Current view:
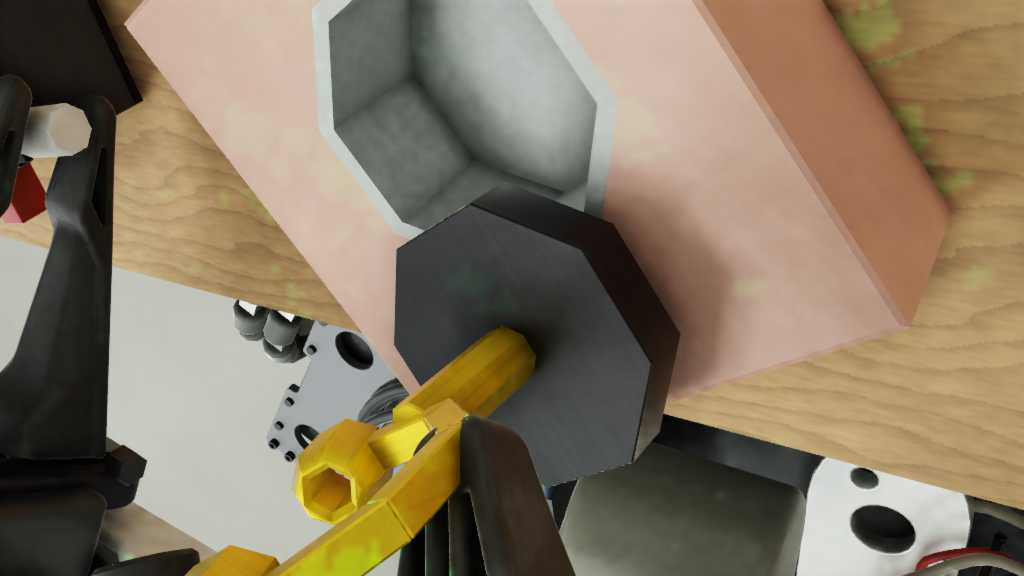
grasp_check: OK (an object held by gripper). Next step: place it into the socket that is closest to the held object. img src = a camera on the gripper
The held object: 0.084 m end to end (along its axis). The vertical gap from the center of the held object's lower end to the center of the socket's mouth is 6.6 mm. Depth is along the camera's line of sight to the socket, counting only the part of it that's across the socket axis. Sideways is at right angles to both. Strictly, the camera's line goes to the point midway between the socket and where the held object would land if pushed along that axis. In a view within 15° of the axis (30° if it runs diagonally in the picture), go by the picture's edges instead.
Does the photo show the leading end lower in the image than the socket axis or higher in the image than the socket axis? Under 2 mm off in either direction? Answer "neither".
Lower
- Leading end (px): (544, 324)
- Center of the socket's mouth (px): (454, 118)
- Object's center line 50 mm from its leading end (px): (336, 502)
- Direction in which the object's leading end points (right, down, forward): [0.55, -0.42, 0.72]
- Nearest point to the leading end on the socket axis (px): (431, 135)
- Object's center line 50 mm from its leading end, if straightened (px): (366, 540)
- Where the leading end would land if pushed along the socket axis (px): (562, 302)
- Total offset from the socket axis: 35.3 mm
